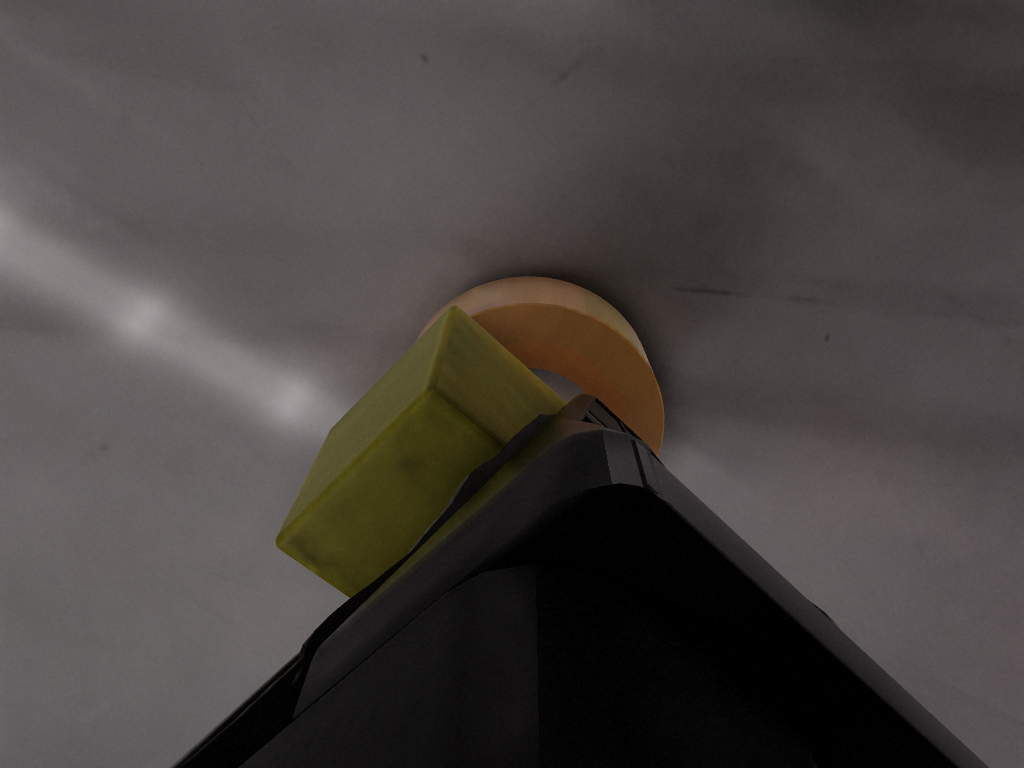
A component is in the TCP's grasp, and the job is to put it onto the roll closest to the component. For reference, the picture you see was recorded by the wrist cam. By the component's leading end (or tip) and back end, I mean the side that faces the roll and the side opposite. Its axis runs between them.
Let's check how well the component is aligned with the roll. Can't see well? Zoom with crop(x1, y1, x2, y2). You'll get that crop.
crop(340, 138, 970, 768)
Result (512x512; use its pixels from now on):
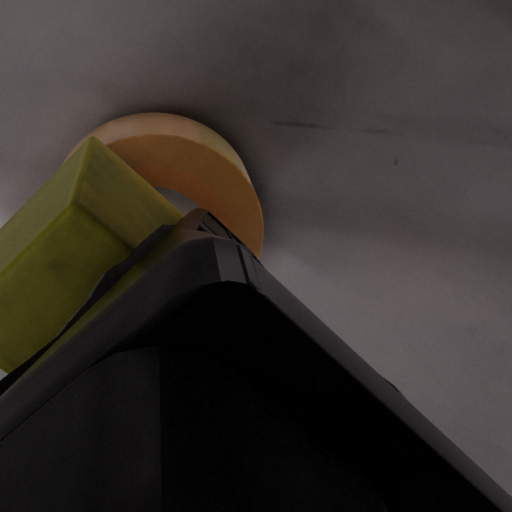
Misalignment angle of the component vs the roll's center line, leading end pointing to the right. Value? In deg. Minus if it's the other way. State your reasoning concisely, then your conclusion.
Leading end at (151, 279)
10 mm back along its center line: (151, 309)
If it were straight, that would be at (152, 310)
The difference has a component of 0.7 px to the left
At about 5.46 px/mm, that's 0.7 / 5.46 = 0.1 mm
Its back end leans asin(0.1 / 10) = 1° that way, so its leading end points to the right
Final answer: 1
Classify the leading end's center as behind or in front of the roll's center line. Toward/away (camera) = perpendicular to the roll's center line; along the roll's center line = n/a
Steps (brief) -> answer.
Leading end at (151, 279), roll at (153, 238)
Gap along the axis ≈ 21.4 mm
Pushed straight on, it lands at (149, 228)
Its miss has a component of 10.6 px toward the viewer
Scale that way ≈ 3.77 px/mm
Offset = 10.6 / 3.77 = 2.8 mm
Final answer: In front
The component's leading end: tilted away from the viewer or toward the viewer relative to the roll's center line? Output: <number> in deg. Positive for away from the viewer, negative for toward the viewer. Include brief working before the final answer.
If it were straight, the component would be seen about 34° from end-on
It's seen about 33° from end-on
Its back end leans 34 - 33 = 1° toward the viewer, so its leading end points away from the viewer
Final answer: 1
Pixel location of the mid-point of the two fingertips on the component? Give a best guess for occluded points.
(156, 295)
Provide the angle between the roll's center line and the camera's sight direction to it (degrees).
30
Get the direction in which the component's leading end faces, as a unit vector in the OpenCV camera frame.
[0.01, -0.42, 0.91]
